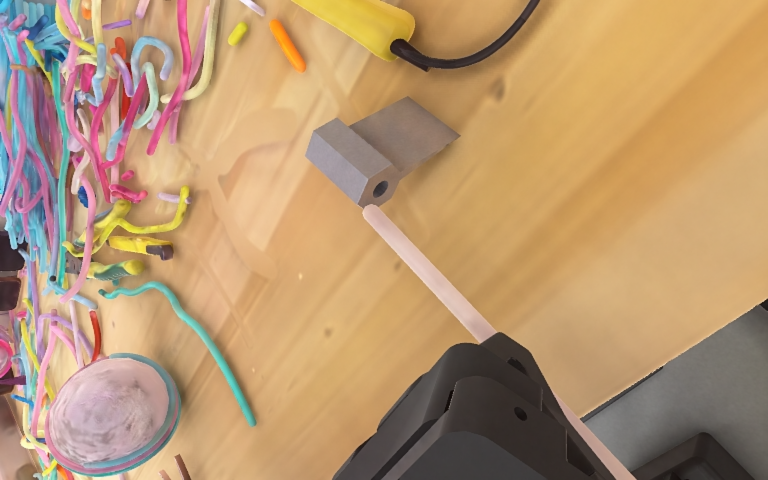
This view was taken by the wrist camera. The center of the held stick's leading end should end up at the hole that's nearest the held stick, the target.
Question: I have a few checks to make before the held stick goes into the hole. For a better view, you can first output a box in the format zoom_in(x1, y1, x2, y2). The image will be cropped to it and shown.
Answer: zoom_in(310, 160, 420, 270)
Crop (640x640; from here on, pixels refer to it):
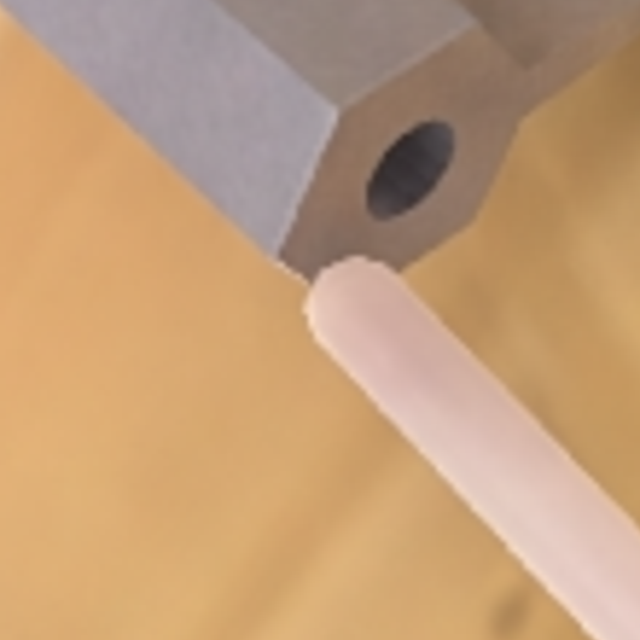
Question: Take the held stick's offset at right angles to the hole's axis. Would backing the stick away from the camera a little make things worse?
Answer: No
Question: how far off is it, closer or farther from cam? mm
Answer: closer, 6 mm
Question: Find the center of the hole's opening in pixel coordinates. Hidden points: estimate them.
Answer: [410, 170]
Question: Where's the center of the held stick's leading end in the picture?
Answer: [328, 277]
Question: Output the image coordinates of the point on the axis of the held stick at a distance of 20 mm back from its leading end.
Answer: [493, 454]
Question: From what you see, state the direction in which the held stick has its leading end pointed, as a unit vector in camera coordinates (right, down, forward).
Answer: [-0.62, -0.67, 0.41]
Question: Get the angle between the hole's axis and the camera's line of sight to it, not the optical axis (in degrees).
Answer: 60
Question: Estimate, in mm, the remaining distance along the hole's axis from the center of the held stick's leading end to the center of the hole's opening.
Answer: 4 mm
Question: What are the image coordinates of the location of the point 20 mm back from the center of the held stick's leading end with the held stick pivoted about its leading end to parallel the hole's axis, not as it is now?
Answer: [504, 440]
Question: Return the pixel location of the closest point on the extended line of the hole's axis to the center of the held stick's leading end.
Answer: [446, 202]
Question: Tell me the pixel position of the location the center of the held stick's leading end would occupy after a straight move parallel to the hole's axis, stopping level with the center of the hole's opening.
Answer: [292, 244]
